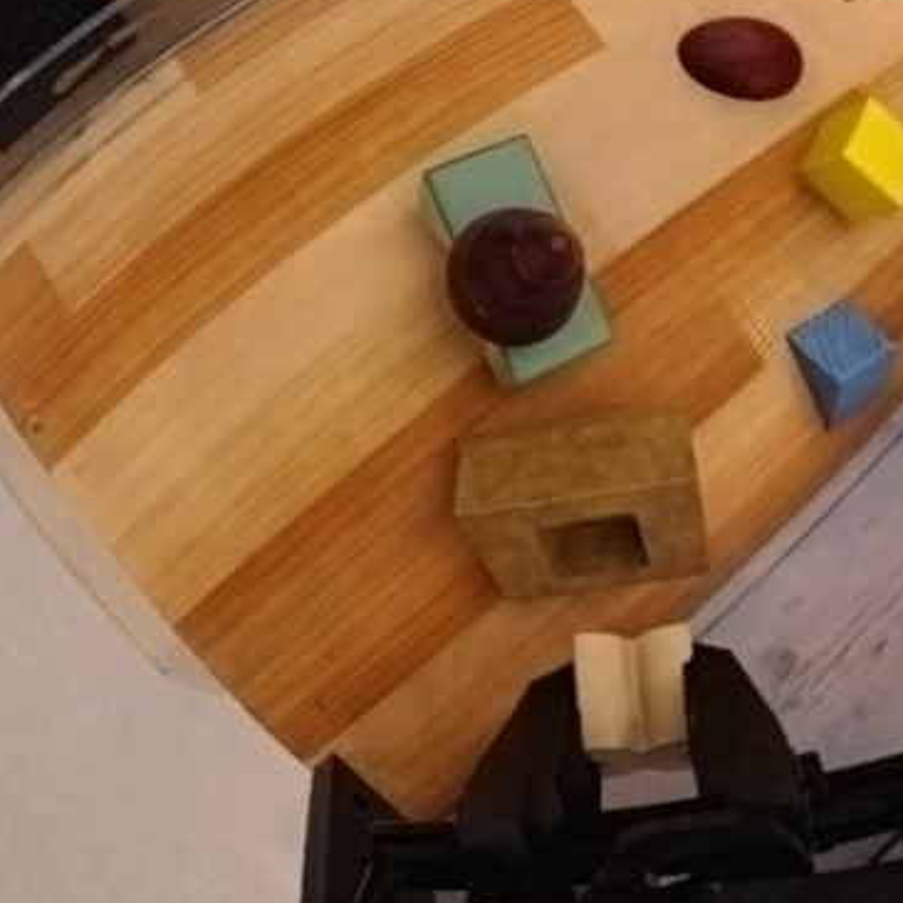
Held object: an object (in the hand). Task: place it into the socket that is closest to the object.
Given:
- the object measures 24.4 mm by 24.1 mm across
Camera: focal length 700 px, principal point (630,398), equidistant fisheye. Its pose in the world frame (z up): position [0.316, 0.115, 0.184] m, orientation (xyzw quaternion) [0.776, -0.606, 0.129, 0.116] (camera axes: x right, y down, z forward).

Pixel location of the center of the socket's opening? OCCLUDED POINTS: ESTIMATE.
(593,548)
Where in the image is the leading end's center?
(632,652)
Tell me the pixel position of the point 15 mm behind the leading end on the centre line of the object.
(638,714)
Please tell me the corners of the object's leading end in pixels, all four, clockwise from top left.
(571,633), (689,622), (685,667), (581,677)
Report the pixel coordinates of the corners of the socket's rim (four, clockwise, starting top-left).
(531,528), (635,512), (650,565), (557,579)
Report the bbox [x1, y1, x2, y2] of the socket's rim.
[531, 512, 650, 579]
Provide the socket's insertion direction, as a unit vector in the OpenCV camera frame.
[-0.08, -0.70, 0.71]
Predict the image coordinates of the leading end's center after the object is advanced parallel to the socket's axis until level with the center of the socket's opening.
(621,537)
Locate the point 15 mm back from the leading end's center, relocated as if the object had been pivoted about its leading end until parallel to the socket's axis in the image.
(637,714)
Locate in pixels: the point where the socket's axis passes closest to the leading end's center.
(600,661)
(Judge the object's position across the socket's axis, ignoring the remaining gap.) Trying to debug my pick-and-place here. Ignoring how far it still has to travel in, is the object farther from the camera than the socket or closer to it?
Closer
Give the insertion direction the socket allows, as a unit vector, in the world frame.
[0.70, 0.00, -0.71]
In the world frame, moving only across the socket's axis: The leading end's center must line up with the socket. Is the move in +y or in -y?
+y
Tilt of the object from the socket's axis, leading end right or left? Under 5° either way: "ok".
ok
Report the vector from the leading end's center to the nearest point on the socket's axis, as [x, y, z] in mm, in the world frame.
[-4.8, 4.8, -4.7]
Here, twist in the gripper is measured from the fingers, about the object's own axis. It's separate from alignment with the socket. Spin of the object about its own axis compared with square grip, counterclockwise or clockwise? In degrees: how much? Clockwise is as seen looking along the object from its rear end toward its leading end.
8° clockwise
